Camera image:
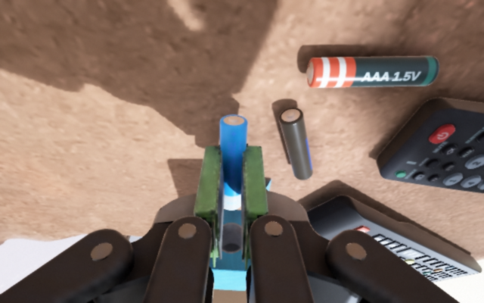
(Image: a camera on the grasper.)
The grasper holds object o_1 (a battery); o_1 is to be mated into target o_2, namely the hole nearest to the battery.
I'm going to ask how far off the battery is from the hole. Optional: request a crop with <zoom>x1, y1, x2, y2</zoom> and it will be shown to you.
<zoom>150, 130, 300, 280</zoom>
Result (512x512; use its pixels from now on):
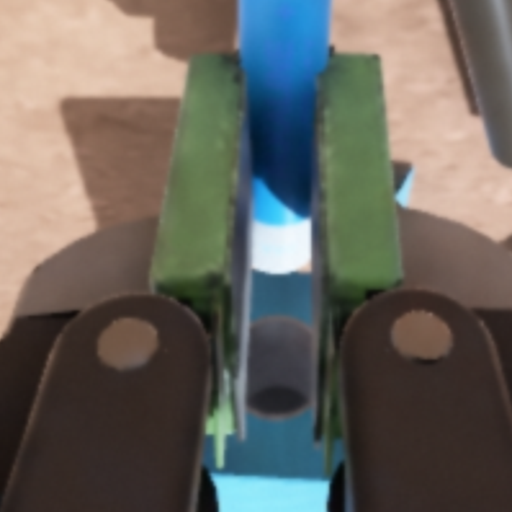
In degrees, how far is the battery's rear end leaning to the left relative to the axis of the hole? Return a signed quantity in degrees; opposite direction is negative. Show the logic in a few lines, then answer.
Leading end at (277, 246)
30 mm back along its center line: (283, 66)
If it were straight, that would be at (276, 109)
The difference has a component of 7.6 px to the right
At about 8.74 px/mm, that's 7.6 / 8.74 = 0.9 mm
Its rear end leans asin(0.9 / 30) = 2° that way, so its leading end points to the left
=> -2
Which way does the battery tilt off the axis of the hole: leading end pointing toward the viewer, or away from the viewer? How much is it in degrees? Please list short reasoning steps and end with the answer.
Leading end at (277, 246)
30 mm back along its center line: (283, 66)
If it were straight, that would be at (276, 109)
The difference has a component of 47.9 px away from the viewer
At about 6.69 px/mm, that's 47.9 / 6.69 = 7.2 mm
Its rear end leans asin(7.2 / 30) = 14° that way, so its leading end points toward the viewer
=> Toward, 14 degrees
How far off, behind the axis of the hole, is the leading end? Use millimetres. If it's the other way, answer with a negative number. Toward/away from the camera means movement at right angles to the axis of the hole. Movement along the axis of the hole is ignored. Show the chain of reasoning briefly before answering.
Leading end at (277, 246), hole at (276, 365)
Gap along the axis ≈ 18.7 mm
Pushed straight in, it lands at (278, 307)
Its miss has a component of 57.6 px away from the viewer
Scale that way ≈ 6.36 px/mm
Offset = 57.6 / 6.36 = 9.1 mm
=> 9.1
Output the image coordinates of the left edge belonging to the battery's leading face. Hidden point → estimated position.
(239, 246)
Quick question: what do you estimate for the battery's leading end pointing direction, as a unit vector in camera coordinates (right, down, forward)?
[-0.05, 0.82, 0.57]
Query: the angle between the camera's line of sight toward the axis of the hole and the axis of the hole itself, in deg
22 degrees
